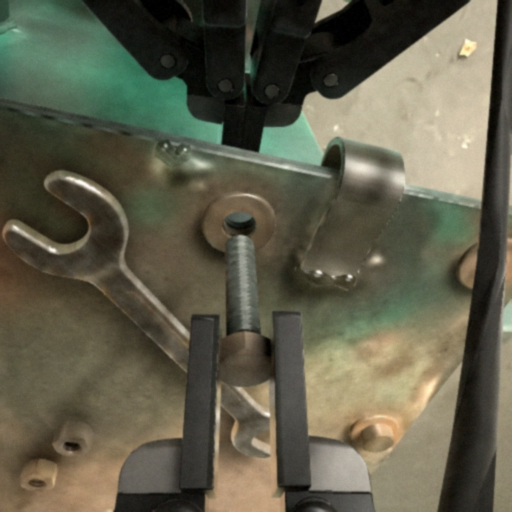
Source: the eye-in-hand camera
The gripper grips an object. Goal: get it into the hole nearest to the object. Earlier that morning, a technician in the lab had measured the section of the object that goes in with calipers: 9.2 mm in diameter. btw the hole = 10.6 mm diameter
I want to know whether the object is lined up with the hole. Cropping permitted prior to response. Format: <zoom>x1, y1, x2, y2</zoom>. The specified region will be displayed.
<zoom>160, 180, 310, 330</zoom>
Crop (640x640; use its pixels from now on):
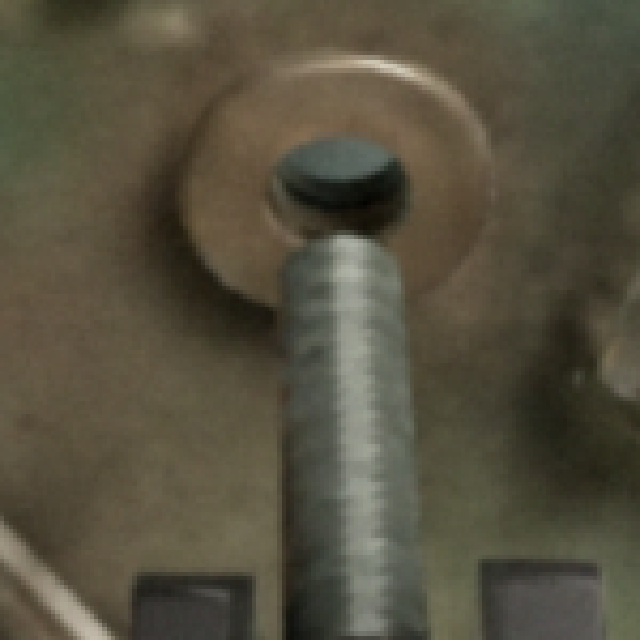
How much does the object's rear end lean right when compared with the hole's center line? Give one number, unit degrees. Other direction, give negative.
-1.5
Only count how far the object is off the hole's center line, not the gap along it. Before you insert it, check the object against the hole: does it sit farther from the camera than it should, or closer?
Farther
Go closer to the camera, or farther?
Closer.
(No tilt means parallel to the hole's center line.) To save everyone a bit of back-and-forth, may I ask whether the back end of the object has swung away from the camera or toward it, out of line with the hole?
Away
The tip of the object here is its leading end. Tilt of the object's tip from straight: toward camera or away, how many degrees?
Toward, 5.0°
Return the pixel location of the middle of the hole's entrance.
[337, 197]
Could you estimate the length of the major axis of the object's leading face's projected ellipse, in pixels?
124
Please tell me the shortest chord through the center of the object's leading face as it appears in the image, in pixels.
92
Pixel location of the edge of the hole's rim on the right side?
[411, 191]
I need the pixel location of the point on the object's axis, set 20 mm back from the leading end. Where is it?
[348, 475]
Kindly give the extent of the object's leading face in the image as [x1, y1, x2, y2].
[277, 228, 400, 320]
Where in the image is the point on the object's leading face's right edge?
[402, 271]
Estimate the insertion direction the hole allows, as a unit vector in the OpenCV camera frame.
[-0.08, -0.61, 0.79]
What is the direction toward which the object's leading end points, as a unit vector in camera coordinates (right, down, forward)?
[-0.05, -0.68, 0.73]
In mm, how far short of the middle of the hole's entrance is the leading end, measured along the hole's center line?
7.5 mm
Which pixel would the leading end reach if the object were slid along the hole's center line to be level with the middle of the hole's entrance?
[334, 217]
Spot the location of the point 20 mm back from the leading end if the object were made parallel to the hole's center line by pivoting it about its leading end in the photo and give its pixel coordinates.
[354, 456]
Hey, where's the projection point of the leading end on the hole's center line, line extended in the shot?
[342, 255]
